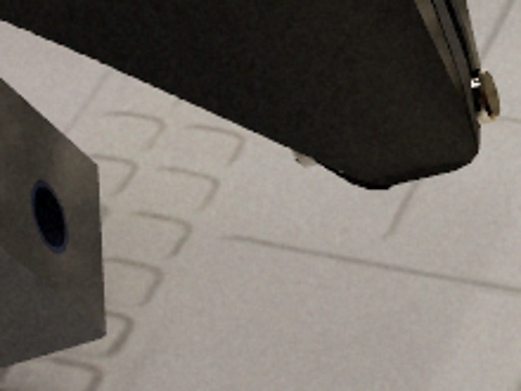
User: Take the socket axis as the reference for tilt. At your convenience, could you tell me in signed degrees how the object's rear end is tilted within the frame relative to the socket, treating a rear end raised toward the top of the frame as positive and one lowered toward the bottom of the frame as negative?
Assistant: -3°

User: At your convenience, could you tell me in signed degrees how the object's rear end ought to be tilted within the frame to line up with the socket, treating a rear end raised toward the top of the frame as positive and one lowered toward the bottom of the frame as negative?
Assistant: +3°
